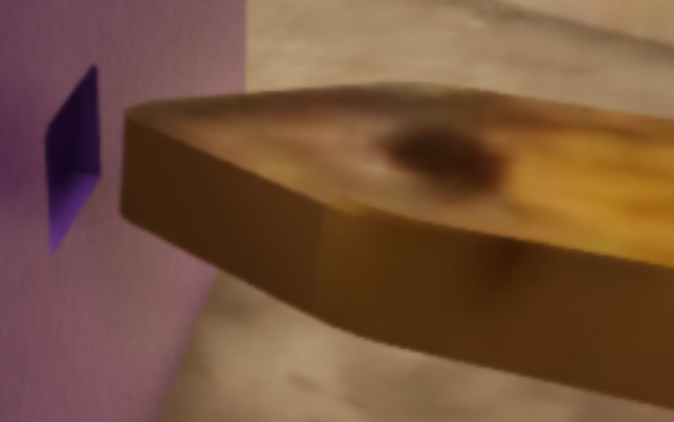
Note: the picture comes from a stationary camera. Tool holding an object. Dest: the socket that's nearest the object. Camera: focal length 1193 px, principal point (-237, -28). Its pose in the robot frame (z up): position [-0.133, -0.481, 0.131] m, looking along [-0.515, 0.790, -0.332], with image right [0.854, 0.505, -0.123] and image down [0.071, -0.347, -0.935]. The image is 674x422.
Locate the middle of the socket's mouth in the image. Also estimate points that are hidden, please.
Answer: (74, 155)

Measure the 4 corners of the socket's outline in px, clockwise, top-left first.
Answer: (97, 58), (101, 176), (50, 258), (44, 130)

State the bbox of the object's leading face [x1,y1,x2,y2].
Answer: [115, 97, 127, 219]

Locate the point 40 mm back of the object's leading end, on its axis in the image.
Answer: (545, 234)

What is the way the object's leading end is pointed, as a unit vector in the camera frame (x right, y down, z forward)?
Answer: [-0.89, -0.11, 0.45]

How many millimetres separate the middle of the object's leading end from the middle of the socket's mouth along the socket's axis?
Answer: 4.5 mm

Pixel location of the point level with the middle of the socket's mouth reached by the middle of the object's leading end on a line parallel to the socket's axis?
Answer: (81, 152)

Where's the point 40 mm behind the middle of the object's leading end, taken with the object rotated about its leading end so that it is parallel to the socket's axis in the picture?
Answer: (550, 225)

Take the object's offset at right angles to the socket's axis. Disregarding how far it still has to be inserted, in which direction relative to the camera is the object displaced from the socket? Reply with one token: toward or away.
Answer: away

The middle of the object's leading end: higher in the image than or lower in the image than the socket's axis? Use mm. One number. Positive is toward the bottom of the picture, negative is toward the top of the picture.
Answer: -0.4

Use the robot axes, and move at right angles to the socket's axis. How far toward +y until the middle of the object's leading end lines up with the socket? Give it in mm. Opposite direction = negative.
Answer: -2.4

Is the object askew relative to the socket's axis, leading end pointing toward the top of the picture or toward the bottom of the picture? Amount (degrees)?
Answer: up, 1°

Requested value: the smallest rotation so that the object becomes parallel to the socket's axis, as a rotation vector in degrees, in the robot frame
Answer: [0, -4, -4]

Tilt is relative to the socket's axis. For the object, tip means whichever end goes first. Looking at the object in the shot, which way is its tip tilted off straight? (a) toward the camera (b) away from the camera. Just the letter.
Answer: a

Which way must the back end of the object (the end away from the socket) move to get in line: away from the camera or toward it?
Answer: Toward it

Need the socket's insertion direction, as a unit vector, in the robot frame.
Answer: [-1.00, 0.01, 0.00]

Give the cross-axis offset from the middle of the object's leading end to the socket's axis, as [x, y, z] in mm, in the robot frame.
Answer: [0.0, -2.4, 1.0]

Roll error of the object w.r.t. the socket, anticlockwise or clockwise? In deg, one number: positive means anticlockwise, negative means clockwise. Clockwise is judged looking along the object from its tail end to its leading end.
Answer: +1
